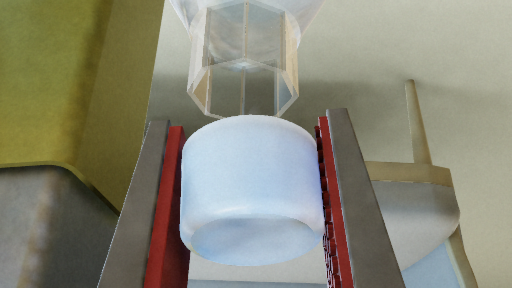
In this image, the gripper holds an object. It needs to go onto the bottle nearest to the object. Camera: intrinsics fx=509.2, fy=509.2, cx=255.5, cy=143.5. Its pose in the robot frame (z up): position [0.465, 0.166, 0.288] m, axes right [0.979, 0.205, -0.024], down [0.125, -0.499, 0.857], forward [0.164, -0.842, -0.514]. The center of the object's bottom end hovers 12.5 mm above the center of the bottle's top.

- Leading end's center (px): (249,153)
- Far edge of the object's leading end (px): (248,187)
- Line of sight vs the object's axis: 56°
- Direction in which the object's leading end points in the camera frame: [-0.04, -0.82, 0.57]
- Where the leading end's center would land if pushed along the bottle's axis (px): (251,110)
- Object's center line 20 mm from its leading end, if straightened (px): (247,233)

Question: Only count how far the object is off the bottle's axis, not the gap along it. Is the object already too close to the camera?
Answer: No

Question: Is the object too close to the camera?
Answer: No.

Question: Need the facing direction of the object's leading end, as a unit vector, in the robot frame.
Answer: [-0.04, -0.08, -1.00]

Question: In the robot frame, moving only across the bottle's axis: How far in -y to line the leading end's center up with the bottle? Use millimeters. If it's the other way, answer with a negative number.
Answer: -5.9

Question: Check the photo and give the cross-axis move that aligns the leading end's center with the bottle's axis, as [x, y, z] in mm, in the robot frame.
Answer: [-3.2, 5.9, 0.0]

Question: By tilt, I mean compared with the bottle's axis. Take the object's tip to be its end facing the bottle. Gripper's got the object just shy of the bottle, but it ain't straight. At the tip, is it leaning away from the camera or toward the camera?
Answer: Away

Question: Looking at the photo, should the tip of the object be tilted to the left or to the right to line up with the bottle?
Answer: To the right.

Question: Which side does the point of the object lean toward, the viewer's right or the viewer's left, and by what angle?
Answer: The viewer's left, 3°

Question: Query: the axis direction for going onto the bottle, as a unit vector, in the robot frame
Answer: [0.00, 0.00, -1.00]
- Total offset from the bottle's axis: 6.7 mm
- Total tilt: 5°
